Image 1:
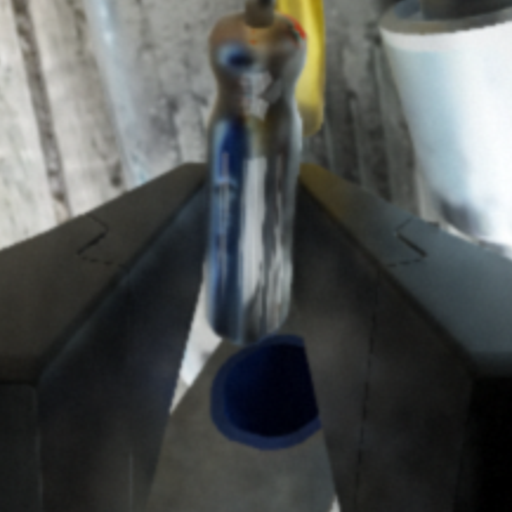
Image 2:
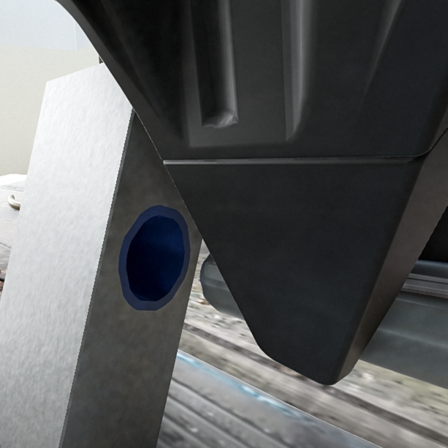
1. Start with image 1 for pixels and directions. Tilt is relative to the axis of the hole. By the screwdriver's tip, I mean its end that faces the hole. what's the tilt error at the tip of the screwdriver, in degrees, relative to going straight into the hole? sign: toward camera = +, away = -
-8°
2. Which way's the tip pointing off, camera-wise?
Away from the camera.
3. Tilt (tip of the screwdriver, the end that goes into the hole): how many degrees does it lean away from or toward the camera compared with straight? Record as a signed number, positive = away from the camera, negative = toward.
8°
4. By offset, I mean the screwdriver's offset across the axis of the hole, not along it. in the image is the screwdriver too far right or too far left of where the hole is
too far left
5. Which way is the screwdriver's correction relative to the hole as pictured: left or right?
Right
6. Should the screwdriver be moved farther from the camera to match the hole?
No
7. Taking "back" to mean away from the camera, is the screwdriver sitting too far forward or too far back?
too far back
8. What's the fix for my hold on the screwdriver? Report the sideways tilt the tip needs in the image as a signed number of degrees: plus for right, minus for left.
9°
